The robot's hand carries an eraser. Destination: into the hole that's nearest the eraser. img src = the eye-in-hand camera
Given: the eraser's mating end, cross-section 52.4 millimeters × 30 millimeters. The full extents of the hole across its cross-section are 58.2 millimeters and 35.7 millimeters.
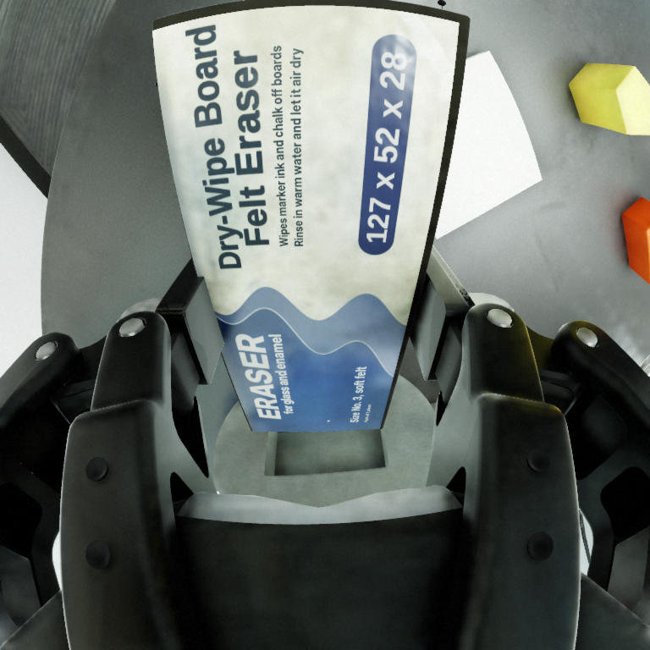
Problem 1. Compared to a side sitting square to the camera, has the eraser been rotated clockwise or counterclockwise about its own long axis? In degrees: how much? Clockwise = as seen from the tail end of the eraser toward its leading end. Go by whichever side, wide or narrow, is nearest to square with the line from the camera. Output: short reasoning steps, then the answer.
Across its leading end, its midline runs from (254, 400) to (379, 398)
Square to the camera, that would run from (254, 400) to (379, 398)
So it's rolled about 0°
Answer: 0°

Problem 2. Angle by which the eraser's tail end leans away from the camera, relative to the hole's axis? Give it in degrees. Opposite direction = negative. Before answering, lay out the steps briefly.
If it were straight, the eraser would be seen about 39° from end-on
It's seen about 32° from end-on
Its tail end leans 39 - 32 = 7° towards the camera, so its leading end points away from the camera
Answer: -7

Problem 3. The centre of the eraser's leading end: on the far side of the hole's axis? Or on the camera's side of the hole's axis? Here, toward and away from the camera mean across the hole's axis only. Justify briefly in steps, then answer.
Leading end at (317, 400), hole at (325, 440)
Gap along the axis ≈ 31.1 mm
Pushed straight in, it lands at (325, 438)
Its miss has a component of 1.7 px away from the camera
Scale that way ≈ 1.73 px/mm
Offset = 1.7 / 1.73 = 1.0 mm
Answer: Far side

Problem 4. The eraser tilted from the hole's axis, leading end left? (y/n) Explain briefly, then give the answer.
Leading end at (317, 400)
50 mm back along its center line: (315, 310)
If it were straight, that would be at (295, 299)
The difference has a component of 16.8 px right
At about 3.32 px/mm, that's 16.8 / 3.32 = 5.1 mm
Its tail end leans asin(5.1 / 50) = 6° that way, so its leading end points left
Answer: Yes

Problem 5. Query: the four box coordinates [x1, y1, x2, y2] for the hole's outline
[264, 405, 390, 476]

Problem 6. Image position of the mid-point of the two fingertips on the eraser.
(315, 262)

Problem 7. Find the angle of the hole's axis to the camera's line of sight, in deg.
31°

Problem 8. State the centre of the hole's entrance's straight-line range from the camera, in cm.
15.7 cm
